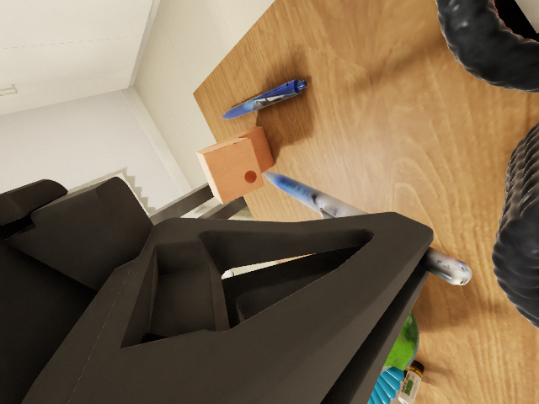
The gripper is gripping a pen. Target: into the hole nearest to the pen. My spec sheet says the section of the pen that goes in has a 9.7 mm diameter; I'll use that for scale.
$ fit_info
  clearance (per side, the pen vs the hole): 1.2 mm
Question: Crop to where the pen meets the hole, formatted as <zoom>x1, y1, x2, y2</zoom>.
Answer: <zoom>210, 120, 310, 220</zoom>
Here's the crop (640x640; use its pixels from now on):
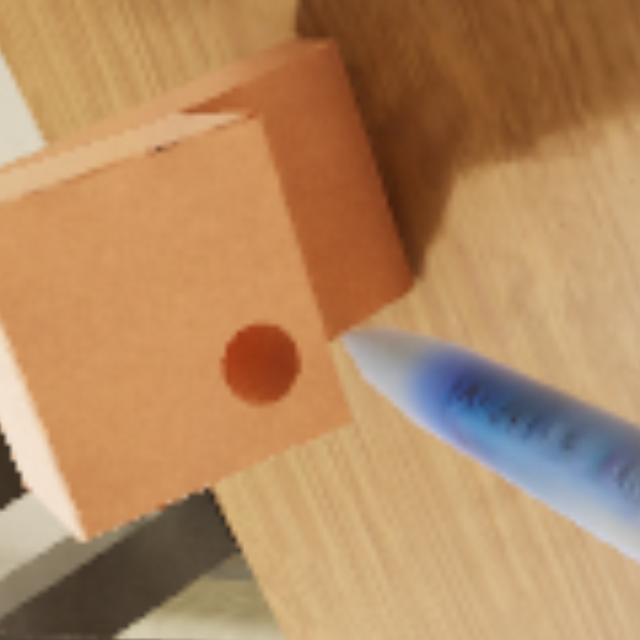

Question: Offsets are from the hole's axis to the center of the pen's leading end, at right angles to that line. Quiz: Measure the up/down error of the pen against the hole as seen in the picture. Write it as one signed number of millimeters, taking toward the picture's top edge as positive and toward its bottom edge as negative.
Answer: +7.3 mm

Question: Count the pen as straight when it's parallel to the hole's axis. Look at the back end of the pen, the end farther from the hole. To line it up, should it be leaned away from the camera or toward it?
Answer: Away

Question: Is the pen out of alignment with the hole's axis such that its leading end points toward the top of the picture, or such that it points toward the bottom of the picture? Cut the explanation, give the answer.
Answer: Up

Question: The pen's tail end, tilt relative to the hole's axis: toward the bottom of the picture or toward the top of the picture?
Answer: Down
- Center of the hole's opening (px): (261, 364)
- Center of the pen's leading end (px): (350, 337)
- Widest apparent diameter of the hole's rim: 84 px
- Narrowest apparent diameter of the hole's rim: 77 px
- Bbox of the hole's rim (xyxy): [222, 322, 300, 405]
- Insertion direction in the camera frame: [-0.43, -0.24, 0.87]
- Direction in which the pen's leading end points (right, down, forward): [-0.34, -0.29, 0.89]
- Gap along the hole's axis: 29.0 mm
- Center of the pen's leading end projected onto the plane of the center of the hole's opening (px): (268, 313)
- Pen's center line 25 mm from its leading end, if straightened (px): (441, 365)
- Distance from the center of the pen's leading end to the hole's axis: 7.5 mm
